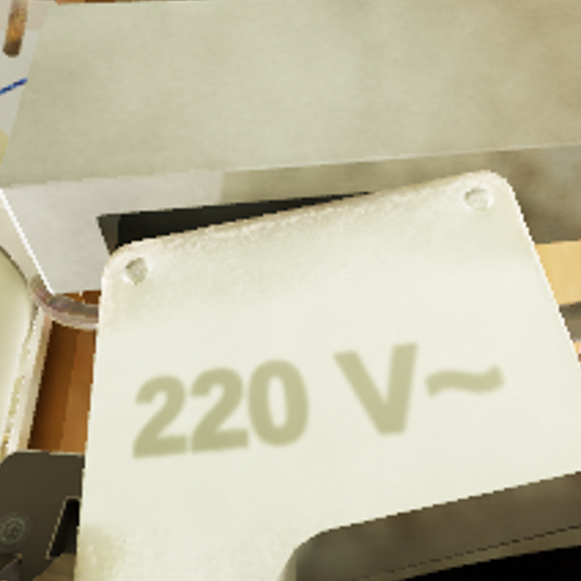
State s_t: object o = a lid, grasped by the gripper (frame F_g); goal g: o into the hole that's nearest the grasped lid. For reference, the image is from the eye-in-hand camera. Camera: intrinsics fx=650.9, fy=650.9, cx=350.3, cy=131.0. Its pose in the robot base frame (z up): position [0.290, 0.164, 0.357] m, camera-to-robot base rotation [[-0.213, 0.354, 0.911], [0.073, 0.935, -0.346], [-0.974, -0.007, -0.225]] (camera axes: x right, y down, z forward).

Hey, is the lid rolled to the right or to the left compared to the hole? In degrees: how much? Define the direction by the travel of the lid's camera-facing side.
11.3 degrees left
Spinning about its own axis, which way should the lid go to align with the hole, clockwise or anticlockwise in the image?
It should go clockwise.
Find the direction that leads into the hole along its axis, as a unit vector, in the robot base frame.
[0.41, -0.91, 0.00]
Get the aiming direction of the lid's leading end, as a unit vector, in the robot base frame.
[0.35, -0.94, 0.02]
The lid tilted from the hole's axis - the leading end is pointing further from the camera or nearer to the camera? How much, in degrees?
4.0 degrees nearer
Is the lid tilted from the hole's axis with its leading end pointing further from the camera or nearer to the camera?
nearer
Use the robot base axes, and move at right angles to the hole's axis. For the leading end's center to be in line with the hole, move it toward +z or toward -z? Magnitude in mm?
0.7 mm -z
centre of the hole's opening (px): (311, 223)
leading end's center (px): (310, 224)
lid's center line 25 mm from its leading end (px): (326, 341)
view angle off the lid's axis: 57.6 degrees
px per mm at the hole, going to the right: 4.8
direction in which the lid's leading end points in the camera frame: [-0.16, -0.75, 0.64]
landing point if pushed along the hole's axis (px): (309, 219)
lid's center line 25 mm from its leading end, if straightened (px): (325, 337)
